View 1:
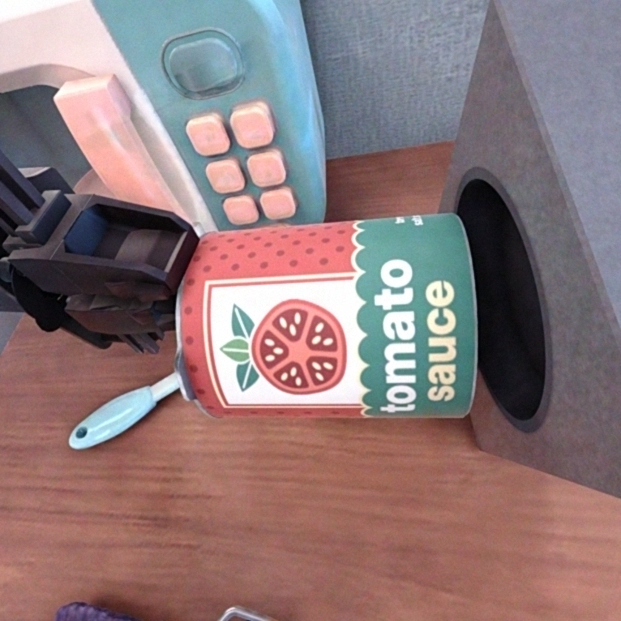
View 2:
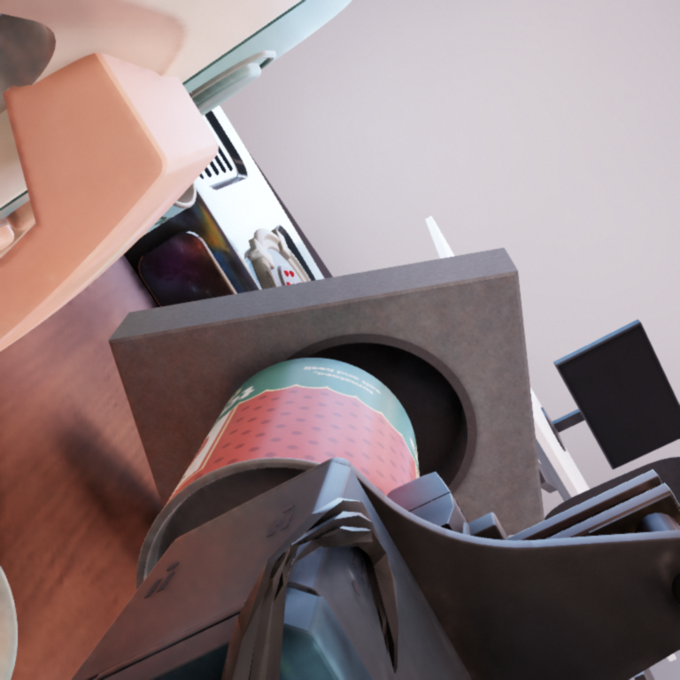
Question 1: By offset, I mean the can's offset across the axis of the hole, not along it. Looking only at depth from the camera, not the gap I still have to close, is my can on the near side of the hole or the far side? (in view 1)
It's on the far side.

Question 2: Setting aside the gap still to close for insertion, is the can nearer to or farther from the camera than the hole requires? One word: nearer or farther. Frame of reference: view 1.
farther

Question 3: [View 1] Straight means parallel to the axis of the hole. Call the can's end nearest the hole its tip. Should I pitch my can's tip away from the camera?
Yes.

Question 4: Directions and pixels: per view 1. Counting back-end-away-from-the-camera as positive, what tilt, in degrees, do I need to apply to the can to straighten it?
-2 degrees

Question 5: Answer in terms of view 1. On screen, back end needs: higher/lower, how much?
Lower, 8°

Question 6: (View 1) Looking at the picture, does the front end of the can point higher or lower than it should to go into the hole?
lower

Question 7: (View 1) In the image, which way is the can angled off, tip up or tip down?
Tip down

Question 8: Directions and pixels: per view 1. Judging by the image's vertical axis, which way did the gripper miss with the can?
Down

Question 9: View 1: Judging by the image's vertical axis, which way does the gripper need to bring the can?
Up
